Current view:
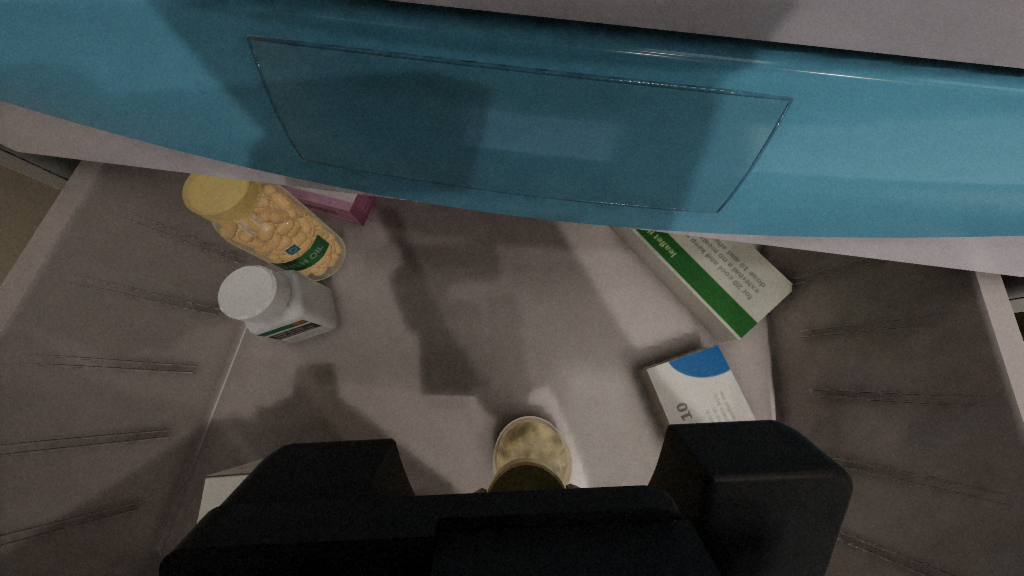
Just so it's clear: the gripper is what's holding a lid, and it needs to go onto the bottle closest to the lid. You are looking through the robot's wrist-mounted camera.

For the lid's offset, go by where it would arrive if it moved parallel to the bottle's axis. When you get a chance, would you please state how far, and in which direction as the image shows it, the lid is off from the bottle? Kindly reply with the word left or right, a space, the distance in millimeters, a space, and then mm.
left 7.8 mm
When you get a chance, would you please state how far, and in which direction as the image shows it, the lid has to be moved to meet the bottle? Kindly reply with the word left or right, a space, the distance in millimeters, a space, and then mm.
right 7.8 mm
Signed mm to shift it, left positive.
-7.8 mm
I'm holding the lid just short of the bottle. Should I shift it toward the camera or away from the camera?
I should shift it toward the camera.
